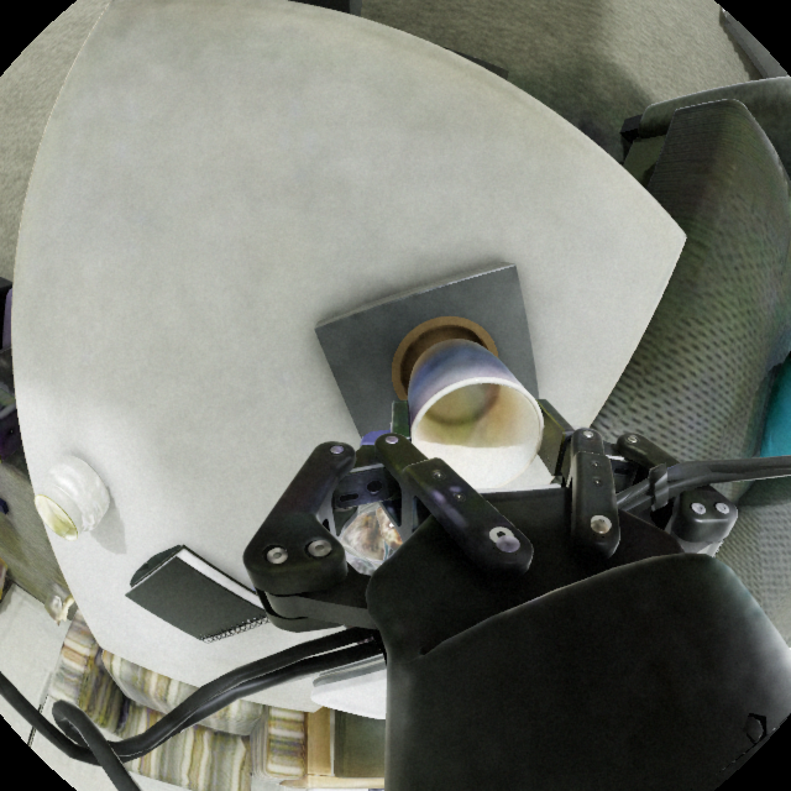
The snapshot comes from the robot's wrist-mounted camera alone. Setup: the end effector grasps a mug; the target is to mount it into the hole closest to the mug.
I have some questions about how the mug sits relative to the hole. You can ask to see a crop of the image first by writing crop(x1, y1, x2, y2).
crop(330, 280, 550, 500)
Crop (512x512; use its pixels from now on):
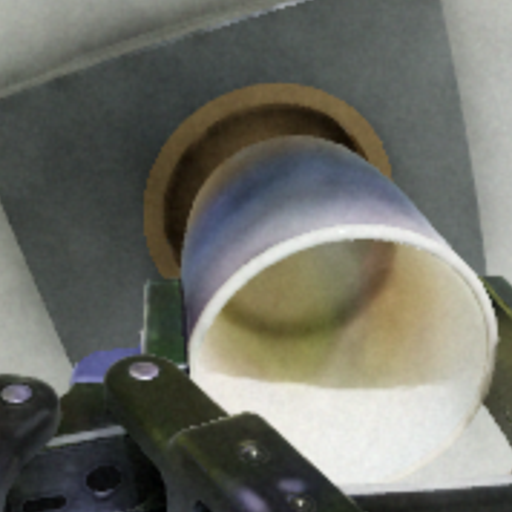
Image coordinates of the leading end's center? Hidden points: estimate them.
(290, 233)
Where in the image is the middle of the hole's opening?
(272, 210)
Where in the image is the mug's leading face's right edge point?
(390, 234)
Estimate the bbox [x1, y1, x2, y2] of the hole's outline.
[162, 103, 375, 307]
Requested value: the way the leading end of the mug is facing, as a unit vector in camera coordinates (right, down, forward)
[-0.01, -0.44, 0.90]
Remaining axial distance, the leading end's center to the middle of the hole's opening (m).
0.0192 m
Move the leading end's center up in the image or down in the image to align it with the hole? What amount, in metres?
0.0009 m down
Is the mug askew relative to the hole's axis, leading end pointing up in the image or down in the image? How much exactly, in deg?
1° up
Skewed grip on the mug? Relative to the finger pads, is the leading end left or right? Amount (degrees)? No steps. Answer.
0°
